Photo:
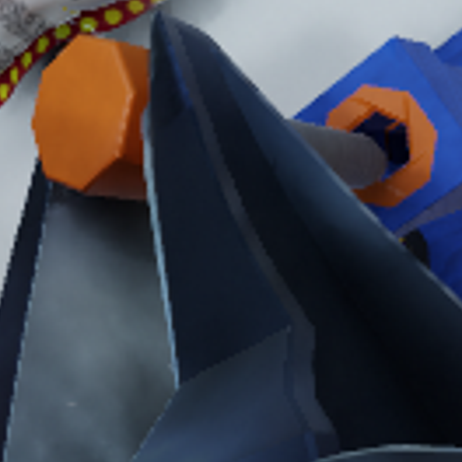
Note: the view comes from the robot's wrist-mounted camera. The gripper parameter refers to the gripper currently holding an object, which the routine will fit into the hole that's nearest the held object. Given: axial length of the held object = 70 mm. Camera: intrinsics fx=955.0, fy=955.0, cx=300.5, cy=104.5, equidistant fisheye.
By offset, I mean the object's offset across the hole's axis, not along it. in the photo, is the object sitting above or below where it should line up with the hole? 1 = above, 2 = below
2
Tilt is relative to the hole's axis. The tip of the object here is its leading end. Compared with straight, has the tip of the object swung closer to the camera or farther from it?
closer
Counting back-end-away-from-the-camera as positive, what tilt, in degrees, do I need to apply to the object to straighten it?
-12.4 degrees
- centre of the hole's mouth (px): (378, 146)
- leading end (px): (372, 164)
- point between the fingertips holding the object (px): (142, 75)
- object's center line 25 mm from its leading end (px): (289, 149)
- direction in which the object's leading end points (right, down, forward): [0.61, 0.15, 0.78]
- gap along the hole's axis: 0.004 m
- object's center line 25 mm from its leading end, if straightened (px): (320, 172)
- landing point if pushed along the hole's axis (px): (379, 163)
